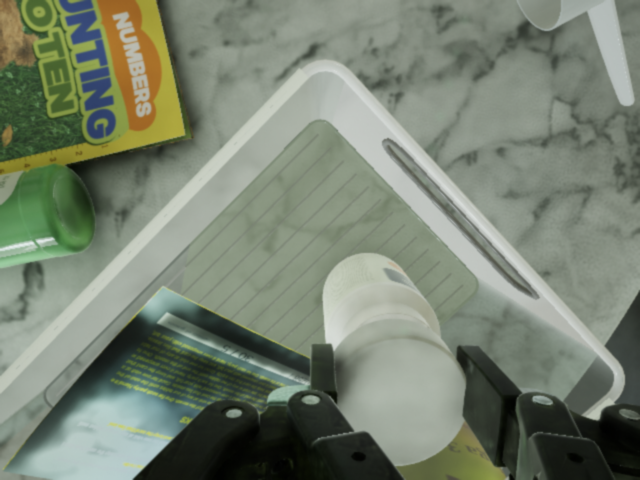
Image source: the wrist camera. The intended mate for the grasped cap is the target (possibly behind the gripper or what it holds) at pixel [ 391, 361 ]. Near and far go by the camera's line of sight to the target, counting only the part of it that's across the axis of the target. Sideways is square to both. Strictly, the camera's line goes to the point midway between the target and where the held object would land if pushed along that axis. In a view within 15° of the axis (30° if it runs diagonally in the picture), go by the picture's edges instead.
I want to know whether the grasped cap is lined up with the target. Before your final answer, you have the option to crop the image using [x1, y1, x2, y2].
[260, 220, 480, 440]
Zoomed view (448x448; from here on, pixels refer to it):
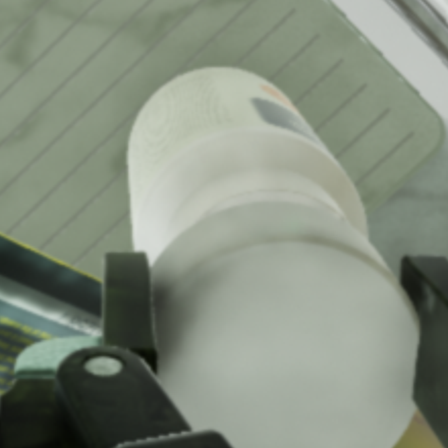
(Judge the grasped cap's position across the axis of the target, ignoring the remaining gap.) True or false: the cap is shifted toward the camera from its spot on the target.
True
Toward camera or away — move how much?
3 mm away from the camera.
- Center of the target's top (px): (268, 287)
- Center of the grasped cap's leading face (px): (265, 326)
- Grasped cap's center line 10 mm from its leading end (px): (276, 355)
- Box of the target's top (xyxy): [165, 190, 371, 382]
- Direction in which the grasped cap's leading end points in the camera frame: [-0.03, -0.19, 0.98]
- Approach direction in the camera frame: [-0.02, -0.18, 0.98]
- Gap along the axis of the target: 21 mm
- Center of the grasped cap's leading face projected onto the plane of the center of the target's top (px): (248, 277)
